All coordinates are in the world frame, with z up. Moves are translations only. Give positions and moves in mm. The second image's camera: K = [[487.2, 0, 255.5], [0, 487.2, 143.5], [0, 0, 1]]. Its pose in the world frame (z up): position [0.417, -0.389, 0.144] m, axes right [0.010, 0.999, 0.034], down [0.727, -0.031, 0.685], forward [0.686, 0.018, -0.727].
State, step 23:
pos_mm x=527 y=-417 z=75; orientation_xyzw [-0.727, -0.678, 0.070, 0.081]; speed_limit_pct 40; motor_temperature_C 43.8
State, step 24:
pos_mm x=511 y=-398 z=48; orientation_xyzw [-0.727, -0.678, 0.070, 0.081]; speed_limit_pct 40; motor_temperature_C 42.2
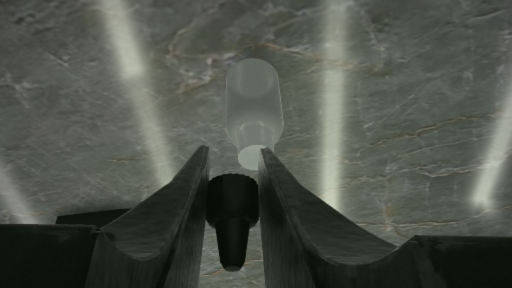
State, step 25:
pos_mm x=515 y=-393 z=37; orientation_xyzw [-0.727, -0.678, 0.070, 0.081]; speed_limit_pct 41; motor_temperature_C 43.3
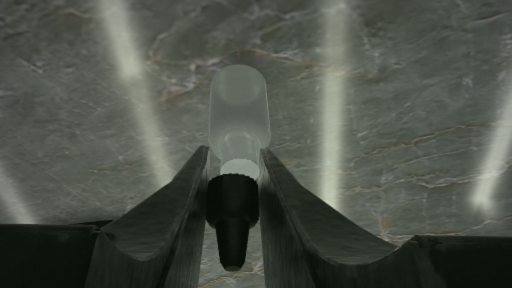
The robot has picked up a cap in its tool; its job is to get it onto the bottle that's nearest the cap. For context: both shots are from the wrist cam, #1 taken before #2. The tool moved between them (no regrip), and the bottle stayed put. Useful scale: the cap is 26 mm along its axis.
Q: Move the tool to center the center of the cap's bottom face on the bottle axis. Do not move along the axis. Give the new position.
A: x=512 y=-391 z=37
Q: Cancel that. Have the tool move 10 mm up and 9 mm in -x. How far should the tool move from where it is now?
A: x=-9 y=0 z=10
